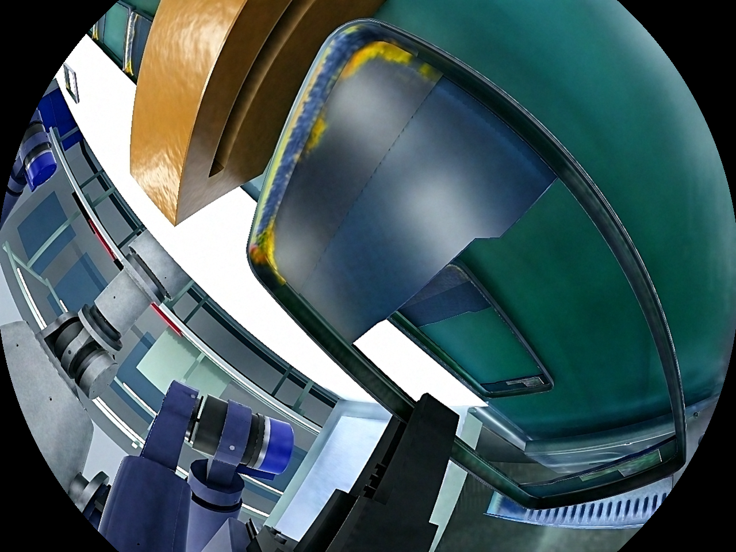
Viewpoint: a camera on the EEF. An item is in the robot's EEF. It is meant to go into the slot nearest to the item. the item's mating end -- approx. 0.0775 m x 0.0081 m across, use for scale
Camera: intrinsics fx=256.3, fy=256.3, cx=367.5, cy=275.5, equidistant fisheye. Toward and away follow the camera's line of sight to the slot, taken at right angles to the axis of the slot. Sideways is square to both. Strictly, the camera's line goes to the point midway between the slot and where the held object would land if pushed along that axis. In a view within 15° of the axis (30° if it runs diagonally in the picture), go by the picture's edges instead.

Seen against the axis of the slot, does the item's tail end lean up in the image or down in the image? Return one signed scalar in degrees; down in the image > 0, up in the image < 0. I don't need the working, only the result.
-1
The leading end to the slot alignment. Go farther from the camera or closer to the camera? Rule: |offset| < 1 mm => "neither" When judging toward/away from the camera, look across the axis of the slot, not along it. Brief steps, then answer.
Leading end at (279, 161), slot at (247, 92)
Gap along the axis ≈ 32.4 mm
Pushed straight in, it lands at (205, 98)
Its miss has a component of 27.9 px closer to the camera
Scale that way ≈ 1.78 px/mm
Offset = 27.9 / 1.78 = 15.7 mm
Answer: farther
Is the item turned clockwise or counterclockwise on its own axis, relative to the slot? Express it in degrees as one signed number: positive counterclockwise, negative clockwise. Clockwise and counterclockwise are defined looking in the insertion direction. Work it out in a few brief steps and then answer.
Across its leading end, its midline runs from (252, 249) to (343, 30)
Matched to the slot, that would run from (252, 249) to (343, 30)
So it's rolled about 0°
Answer: 0
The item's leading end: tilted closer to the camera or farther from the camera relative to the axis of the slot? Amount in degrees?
17° farther
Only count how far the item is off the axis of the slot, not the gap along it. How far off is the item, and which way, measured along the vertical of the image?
9.0 mm toward the bottom
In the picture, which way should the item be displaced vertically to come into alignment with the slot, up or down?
Up
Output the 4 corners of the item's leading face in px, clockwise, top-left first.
(330, 25), (353, 36), (261, 245), (243, 254)
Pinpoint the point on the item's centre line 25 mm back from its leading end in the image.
(350, 227)
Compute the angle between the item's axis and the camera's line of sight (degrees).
54
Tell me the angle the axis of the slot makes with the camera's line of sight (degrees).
55
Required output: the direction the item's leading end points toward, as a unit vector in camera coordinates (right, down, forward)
[-0.71, -0.70, 0.07]
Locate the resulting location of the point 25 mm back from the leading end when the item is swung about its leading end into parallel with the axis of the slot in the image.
(353, 228)
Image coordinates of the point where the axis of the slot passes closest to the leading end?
(314, 147)
